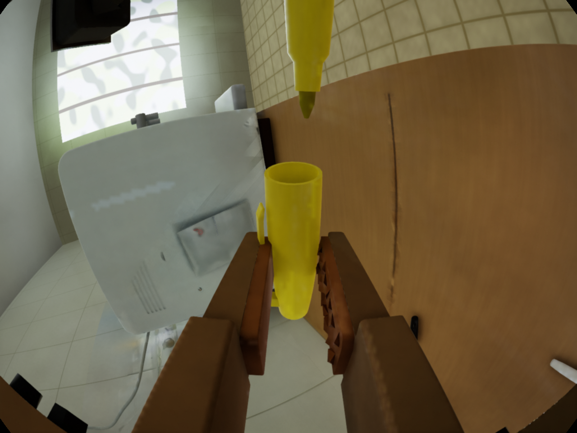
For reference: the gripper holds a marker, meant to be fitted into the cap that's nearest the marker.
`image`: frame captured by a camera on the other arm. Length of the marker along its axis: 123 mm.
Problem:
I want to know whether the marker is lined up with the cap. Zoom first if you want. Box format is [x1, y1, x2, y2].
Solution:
[190, 0, 470, 280]
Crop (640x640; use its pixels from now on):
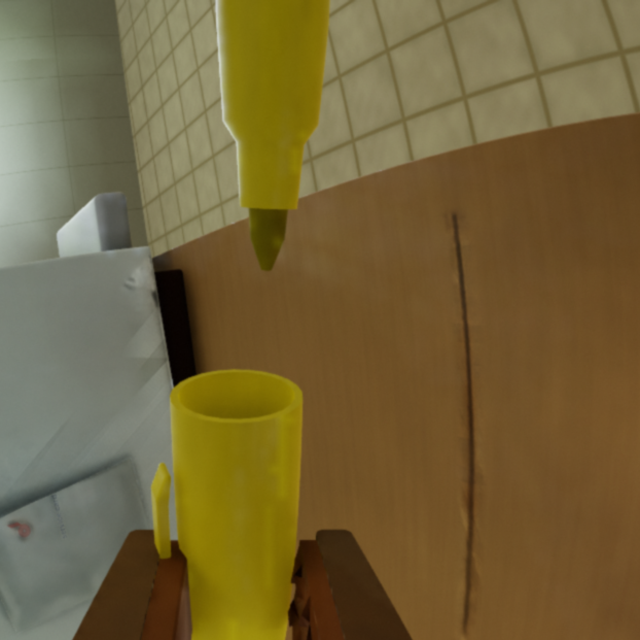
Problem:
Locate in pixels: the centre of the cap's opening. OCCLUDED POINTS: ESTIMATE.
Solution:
(236, 393)
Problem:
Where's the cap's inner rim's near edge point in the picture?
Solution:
(234, 419)
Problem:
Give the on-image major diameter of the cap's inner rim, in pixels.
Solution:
117 px
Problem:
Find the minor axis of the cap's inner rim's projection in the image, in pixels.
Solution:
47 px
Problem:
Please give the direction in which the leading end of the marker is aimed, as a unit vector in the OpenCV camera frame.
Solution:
[-0.01, 0.83, 0.55]
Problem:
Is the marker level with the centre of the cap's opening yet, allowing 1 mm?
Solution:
No
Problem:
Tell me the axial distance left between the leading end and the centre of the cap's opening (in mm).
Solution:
12 mm
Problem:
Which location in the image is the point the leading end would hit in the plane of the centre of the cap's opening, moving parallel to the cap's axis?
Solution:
(264, 387)
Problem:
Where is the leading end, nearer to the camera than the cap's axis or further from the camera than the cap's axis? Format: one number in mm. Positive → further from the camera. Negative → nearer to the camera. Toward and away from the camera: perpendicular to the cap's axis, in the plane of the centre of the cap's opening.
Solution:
2
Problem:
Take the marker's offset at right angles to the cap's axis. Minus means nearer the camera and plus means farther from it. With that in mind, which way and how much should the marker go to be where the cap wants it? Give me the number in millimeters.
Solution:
-2 mm
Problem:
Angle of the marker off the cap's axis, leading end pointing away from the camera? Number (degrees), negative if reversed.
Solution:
-0.5
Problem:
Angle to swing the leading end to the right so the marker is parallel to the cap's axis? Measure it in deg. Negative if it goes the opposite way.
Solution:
1.5
